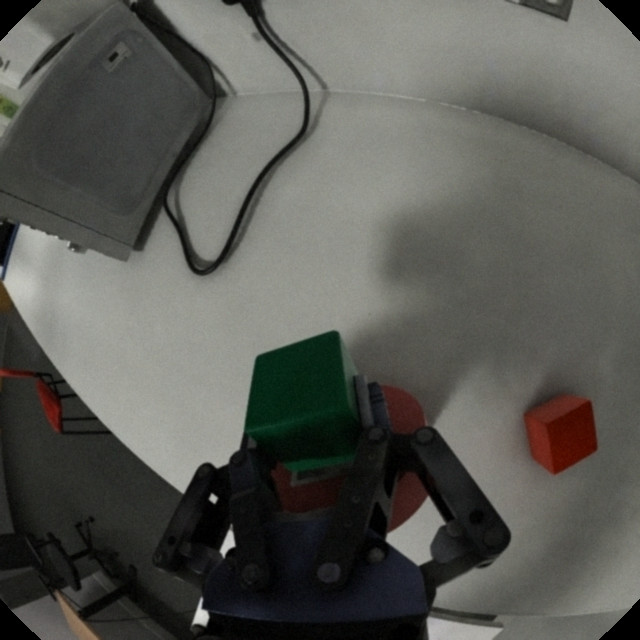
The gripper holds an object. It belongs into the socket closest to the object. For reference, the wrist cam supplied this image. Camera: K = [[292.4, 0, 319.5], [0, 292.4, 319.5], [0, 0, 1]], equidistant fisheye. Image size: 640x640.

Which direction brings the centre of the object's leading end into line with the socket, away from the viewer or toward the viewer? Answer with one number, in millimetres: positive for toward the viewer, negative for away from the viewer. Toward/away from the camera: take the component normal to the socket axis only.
-3.8
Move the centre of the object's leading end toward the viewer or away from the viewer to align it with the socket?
away
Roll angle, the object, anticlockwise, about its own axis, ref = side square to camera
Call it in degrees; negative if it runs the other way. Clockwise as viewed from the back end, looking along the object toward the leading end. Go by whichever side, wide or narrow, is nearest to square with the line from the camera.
-26.5
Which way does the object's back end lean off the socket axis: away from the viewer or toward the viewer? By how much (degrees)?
toward, 17.7°
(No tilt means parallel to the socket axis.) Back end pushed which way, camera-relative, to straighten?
Away from the camera.
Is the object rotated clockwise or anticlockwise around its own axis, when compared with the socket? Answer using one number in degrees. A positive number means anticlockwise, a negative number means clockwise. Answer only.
-1.6
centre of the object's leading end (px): (329, 428)
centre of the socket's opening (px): (336, 440)
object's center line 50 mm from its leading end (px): (292, 376)
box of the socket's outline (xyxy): [296, 403, 378, 480]
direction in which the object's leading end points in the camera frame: [0.37, 0.74, 0.57]
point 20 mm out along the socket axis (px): (322, 418)
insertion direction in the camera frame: [0.44, 0.85, 0.29]
